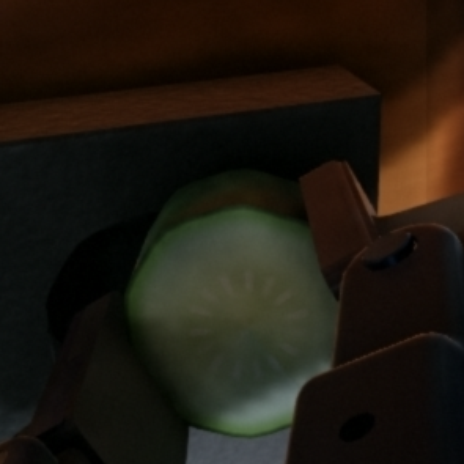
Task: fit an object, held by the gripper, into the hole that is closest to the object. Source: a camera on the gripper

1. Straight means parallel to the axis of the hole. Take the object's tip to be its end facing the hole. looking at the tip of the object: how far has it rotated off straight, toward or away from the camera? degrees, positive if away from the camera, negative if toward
+12°
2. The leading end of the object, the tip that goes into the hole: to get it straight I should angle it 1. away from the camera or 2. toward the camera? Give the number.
2
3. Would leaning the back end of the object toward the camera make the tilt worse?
Yes
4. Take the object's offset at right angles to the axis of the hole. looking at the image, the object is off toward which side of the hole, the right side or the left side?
the right side
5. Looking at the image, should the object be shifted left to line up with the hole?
Yes
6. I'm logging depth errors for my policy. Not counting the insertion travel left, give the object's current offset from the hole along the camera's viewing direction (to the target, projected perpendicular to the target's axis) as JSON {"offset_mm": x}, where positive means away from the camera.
{"offset_mm": -4.9}
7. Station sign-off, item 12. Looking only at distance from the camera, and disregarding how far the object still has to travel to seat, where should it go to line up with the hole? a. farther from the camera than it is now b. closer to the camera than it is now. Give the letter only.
a
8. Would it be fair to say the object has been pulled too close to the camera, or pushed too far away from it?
pulled
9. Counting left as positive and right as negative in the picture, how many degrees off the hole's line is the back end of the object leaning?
12°
